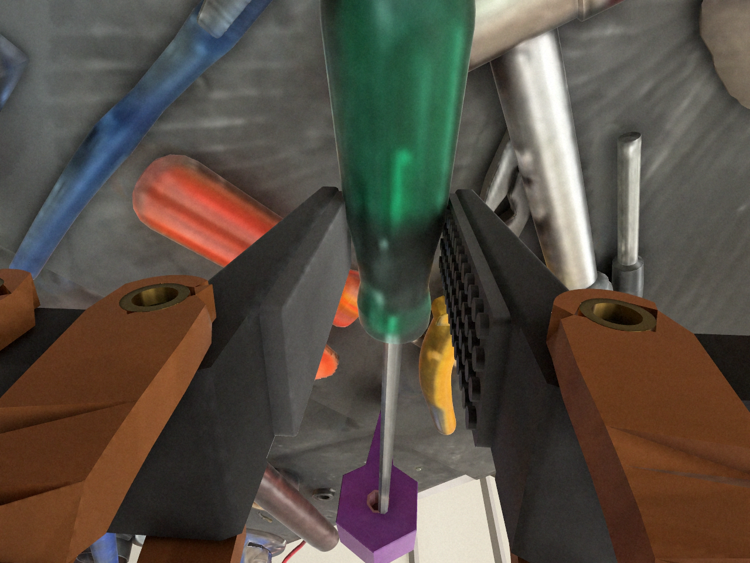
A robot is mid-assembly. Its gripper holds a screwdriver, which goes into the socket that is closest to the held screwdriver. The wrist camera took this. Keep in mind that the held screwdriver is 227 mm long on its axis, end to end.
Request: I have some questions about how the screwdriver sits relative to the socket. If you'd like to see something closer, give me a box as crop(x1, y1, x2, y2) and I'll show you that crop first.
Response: crop(320, 463, 420, 563)
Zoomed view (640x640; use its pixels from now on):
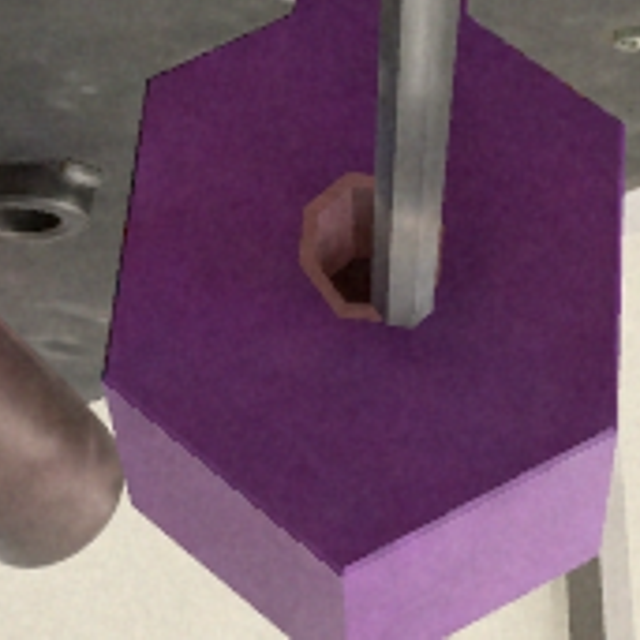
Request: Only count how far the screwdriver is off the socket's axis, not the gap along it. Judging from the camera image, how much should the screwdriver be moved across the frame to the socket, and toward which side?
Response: 2 mm toward the left
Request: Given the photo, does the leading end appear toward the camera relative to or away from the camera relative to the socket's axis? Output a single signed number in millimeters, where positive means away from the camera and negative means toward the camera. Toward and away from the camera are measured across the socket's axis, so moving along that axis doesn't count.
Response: -5
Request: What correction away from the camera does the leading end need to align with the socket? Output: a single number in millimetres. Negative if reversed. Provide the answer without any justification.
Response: 5
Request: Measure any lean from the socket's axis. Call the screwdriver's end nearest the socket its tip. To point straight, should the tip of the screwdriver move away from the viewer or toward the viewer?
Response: away
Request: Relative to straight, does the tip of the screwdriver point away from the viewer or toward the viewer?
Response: toward
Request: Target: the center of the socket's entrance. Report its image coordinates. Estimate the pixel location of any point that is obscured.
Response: [371, 245]
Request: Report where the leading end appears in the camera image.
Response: [403, 298]
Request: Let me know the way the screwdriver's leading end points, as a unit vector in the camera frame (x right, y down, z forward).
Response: [0.01, 0.77, 0.64]
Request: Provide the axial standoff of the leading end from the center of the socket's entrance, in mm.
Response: 2 mm
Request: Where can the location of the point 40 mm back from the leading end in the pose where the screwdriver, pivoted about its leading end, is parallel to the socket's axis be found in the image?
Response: [400, 90]
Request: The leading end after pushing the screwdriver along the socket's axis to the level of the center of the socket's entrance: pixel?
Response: [403, 307]
